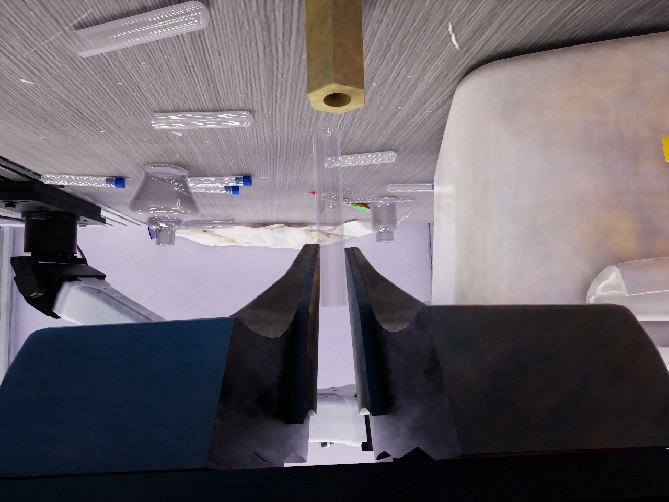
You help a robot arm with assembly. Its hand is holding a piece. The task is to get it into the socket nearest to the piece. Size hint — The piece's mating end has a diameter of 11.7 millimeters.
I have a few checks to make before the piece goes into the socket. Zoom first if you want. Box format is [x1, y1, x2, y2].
[240, 30, 430, 220]
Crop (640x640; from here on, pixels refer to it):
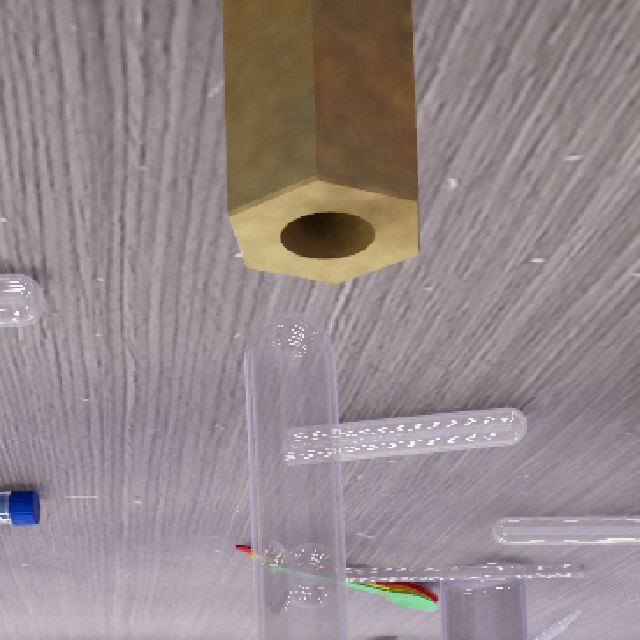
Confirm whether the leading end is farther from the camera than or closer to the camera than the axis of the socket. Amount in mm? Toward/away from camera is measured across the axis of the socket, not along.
4 mm closer
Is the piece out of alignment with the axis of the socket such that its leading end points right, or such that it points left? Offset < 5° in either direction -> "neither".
neither
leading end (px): [288, 315]
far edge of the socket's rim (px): [327, 259]
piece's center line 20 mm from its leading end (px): [295, 468]
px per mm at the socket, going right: 7.6
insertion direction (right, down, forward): [-0.03, -1.00, 0.08]
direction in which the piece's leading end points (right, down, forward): [-0.05, -1.00, 0.07]
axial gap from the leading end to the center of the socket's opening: 12 mm
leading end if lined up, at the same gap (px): [330, 326]
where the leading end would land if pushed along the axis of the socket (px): [285, 222]
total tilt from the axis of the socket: 1°
